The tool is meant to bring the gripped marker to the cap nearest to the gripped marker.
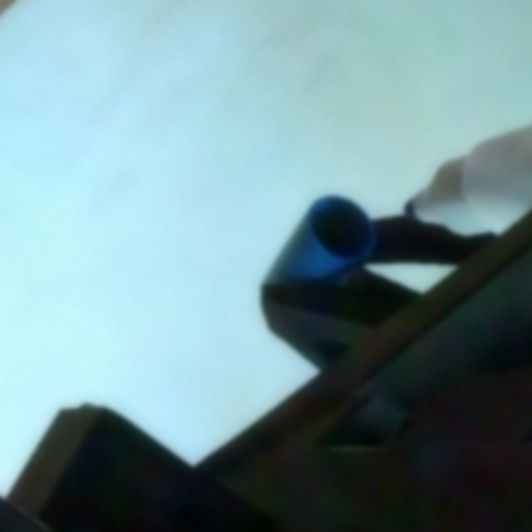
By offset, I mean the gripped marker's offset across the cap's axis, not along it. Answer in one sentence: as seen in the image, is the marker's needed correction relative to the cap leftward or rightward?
Its needed correction is leftward.
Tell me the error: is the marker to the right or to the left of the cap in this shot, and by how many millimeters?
To the right, 7.3 millimeters
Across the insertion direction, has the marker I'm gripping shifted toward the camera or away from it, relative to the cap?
It has shifted toward the camera.
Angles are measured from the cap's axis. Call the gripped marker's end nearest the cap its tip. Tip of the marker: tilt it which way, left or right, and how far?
17.2° to the right
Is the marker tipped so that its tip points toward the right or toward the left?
Its tip points toward the left.
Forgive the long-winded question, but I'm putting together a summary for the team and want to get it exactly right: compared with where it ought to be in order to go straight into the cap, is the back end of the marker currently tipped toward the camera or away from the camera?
Toward
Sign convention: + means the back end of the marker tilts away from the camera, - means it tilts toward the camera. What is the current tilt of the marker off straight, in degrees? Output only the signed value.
-10.6
